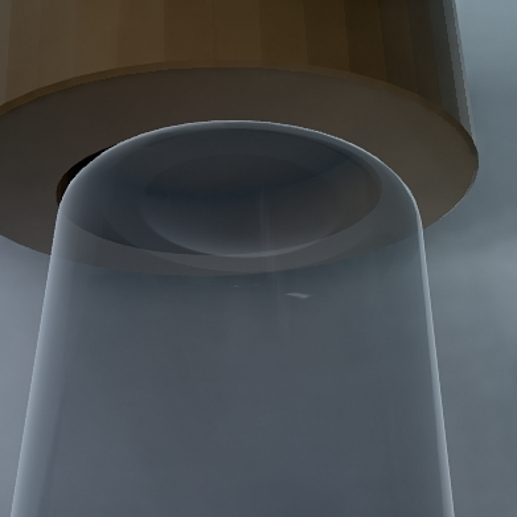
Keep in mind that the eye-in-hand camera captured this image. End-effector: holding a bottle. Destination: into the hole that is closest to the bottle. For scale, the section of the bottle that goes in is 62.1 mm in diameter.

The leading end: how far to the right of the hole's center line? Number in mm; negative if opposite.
3.6
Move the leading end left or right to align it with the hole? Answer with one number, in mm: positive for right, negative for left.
-3.6
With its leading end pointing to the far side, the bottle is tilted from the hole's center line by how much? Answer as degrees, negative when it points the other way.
8
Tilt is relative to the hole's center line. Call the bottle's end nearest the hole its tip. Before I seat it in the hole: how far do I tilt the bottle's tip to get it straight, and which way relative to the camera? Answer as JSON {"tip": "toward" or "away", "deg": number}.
{"tip": "toward", "deg": 8}
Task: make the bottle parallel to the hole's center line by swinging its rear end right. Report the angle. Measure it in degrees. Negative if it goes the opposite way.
3
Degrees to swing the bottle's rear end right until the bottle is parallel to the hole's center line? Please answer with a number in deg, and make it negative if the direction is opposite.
3
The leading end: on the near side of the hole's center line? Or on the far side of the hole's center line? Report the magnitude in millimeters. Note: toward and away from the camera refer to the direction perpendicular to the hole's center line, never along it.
13.3 mm to the near side
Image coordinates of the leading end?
(242, 212)
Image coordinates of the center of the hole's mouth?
(222, 204)
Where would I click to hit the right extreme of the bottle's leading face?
(402, 215)
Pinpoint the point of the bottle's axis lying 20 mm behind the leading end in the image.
(240, 317)
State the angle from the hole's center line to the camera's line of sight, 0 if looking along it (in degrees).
68
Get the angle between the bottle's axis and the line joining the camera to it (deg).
60
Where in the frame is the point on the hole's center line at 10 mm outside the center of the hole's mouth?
(224, 252)
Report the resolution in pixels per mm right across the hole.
5.1
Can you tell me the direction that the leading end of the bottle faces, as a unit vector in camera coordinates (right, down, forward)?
[-0.01, -0.90, 0.44]
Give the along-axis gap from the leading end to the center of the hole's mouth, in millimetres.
7.1
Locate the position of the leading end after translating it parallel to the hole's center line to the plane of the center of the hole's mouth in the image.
(240, 176)
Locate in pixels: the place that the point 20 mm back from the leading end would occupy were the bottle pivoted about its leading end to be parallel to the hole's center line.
(247, 322)
